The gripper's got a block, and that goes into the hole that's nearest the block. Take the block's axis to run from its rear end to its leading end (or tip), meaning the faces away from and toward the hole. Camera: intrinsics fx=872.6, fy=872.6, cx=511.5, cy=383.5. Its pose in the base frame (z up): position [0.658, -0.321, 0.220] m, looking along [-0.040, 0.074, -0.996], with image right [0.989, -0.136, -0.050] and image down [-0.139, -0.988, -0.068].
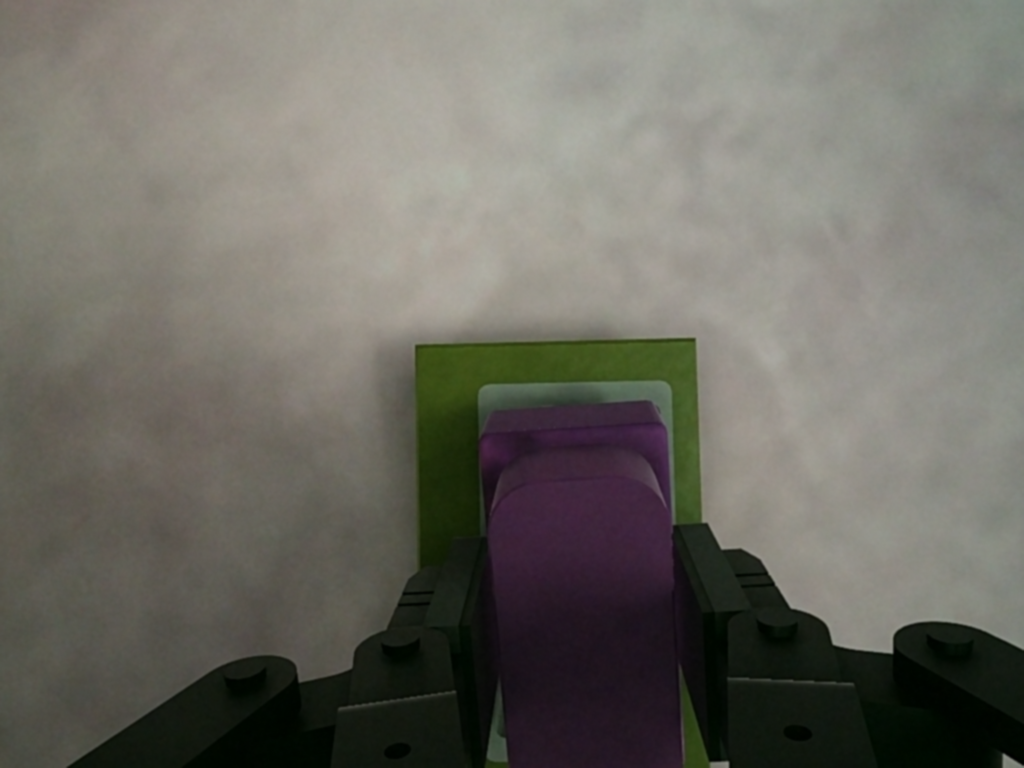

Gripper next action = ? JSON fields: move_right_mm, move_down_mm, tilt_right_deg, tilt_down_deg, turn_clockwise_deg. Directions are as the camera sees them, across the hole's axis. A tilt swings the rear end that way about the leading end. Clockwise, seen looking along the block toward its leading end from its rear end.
{"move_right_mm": -0.4, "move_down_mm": 2.2, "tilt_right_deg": 0, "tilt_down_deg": -15, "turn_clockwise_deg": 3}

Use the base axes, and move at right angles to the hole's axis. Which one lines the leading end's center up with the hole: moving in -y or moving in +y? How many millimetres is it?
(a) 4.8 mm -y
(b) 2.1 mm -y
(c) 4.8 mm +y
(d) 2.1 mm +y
b

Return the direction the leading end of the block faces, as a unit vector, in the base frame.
[0.04, 0.25, -0.97]

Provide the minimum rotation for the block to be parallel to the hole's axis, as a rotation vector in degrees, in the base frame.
[-15, 2, 0]

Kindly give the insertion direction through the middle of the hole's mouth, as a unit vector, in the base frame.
[0.00, 0.00, -1.00]

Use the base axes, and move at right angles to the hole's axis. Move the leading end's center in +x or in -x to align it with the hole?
-x

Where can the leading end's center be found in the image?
[582, 566]

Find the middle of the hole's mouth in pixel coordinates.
[578, 569]

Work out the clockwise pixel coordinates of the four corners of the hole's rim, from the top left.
[489, 406], [660, 403], [670, 737], [495, 738]

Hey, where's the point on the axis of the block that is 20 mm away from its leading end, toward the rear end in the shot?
[584, 613]

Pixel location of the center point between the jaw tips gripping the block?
[584, 597]

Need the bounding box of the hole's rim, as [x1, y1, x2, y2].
[489, 403, 670, 738]

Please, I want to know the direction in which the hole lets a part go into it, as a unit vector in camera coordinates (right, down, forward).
[0.05, 0.07, 1.00]

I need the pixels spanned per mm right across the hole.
5.0

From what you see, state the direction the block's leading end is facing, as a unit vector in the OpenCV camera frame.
[0.06, -0.19, 0.98]

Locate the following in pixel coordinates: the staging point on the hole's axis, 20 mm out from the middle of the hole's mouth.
[581, 585]

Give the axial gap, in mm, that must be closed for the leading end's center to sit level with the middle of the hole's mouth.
Unclear from nearly end-on: about 4 to 23 mm. A side view would settle it.

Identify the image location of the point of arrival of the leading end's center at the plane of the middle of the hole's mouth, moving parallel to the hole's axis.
[580, 558]
